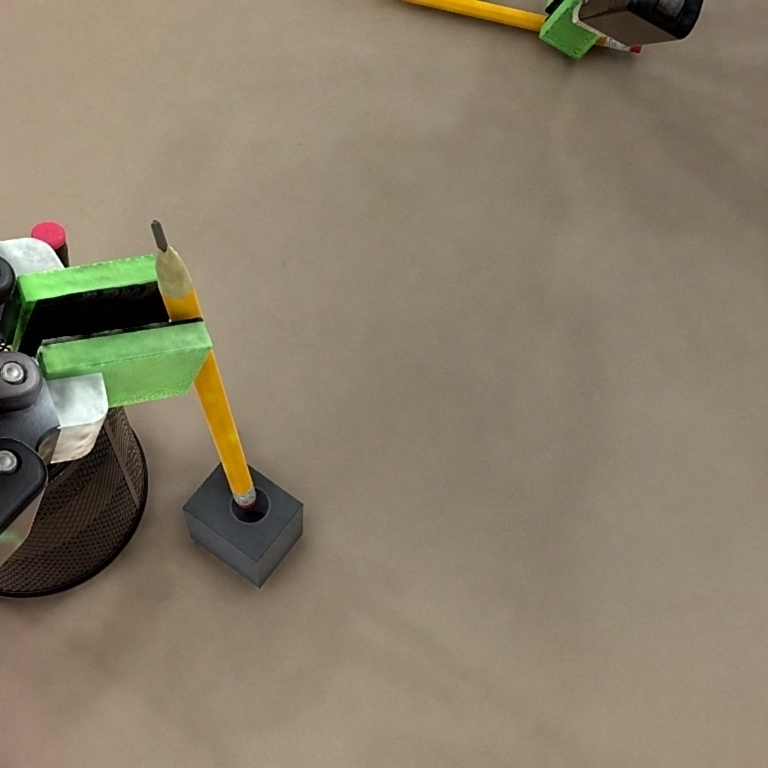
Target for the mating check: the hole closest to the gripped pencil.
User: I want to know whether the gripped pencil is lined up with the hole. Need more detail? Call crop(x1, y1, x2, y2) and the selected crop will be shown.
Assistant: crop(190, 440, 290, 540)
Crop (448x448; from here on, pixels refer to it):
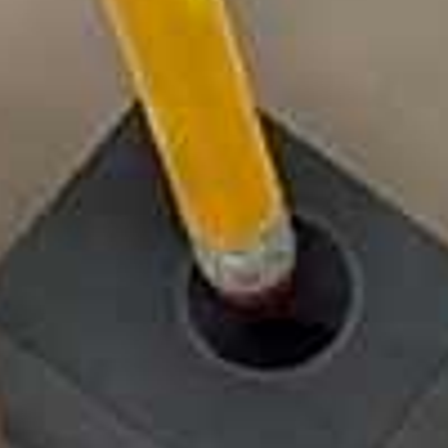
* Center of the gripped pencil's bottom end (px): [251, 264]
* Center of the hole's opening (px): [269, 291]
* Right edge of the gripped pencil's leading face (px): [294, 258]
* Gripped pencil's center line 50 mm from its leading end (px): [180, 47]
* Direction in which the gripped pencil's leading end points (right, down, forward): [-0.02, 0.39, 0.92]
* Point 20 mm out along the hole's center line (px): [259, 205]
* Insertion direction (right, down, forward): [-0.07, 0.41, 0.91]
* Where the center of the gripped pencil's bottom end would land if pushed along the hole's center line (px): [252, 270]
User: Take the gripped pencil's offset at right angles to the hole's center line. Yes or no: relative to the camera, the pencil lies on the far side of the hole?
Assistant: Yes
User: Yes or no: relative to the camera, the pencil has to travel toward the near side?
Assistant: Yes
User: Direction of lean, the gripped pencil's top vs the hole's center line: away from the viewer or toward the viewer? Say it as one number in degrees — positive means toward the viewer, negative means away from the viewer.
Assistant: +1.3
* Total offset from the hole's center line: 2 mm
